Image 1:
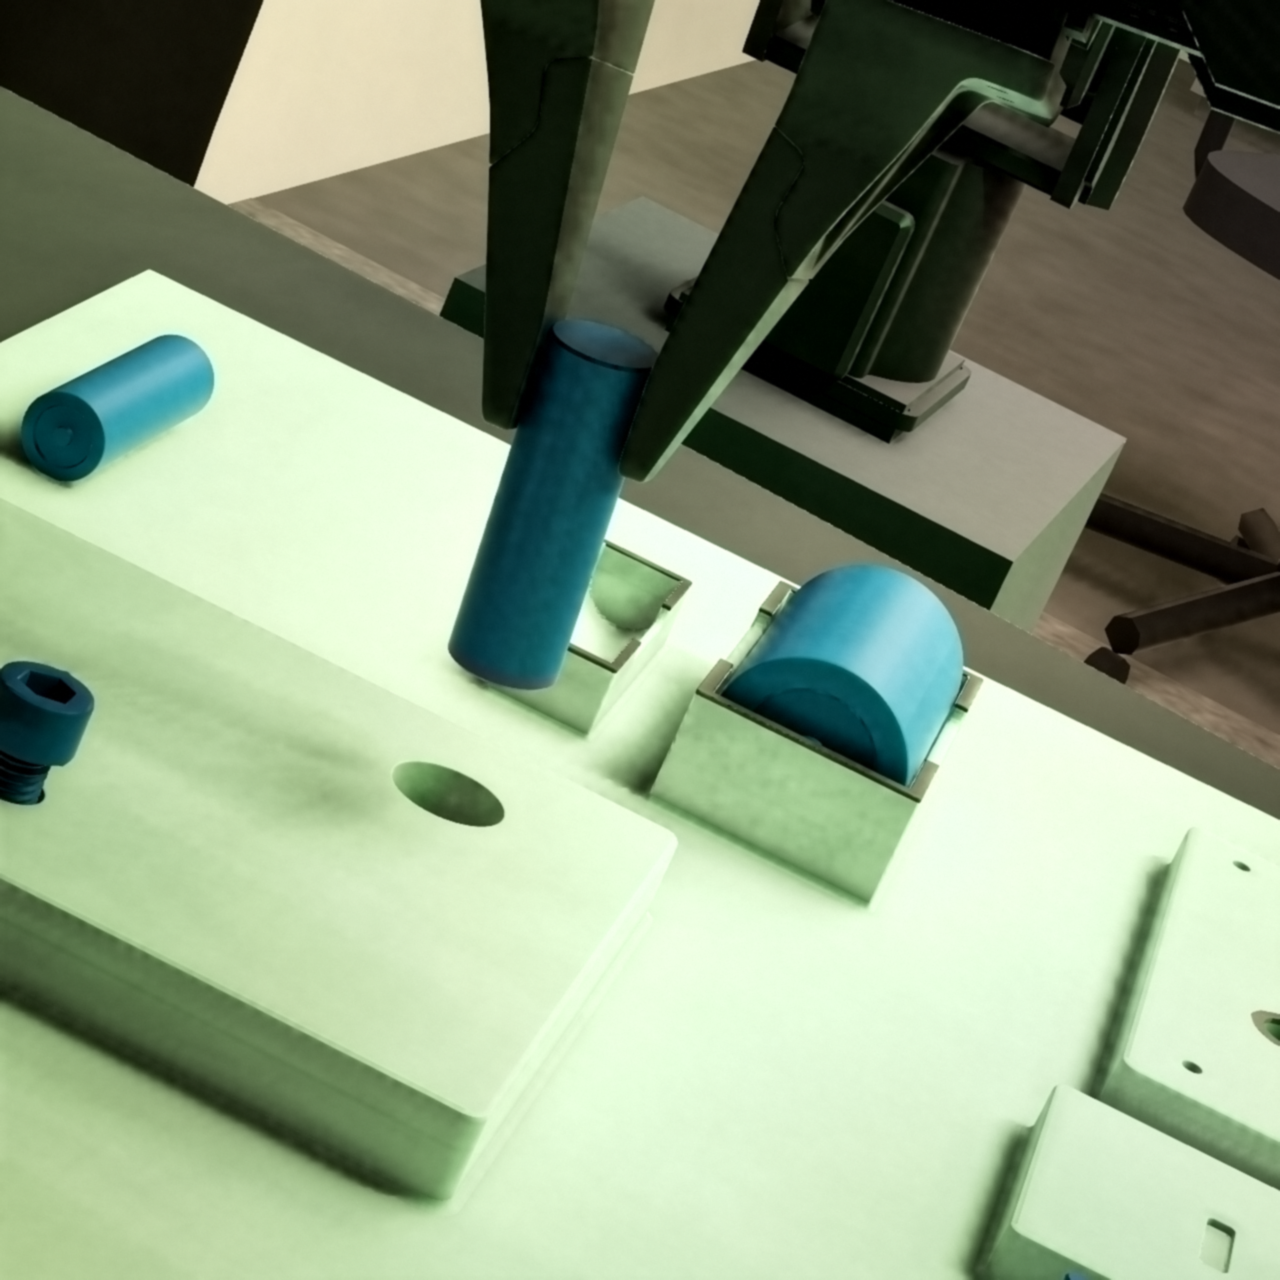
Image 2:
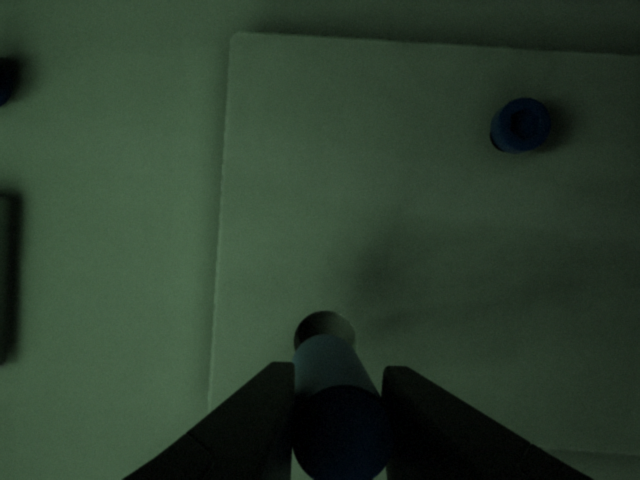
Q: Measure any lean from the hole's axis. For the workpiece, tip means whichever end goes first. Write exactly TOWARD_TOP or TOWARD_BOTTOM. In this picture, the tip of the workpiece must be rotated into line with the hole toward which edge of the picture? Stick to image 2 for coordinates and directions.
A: TOWARD_TOP
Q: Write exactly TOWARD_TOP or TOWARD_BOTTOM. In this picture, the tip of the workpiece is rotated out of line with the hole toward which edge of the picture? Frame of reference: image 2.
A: TOWARD_BOTTOM
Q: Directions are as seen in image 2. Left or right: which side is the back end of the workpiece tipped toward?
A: Right
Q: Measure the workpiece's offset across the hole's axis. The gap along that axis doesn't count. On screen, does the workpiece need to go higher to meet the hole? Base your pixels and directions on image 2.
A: Yes
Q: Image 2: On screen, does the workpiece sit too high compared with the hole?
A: No
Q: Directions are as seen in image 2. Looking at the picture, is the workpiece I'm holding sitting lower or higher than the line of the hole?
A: lower
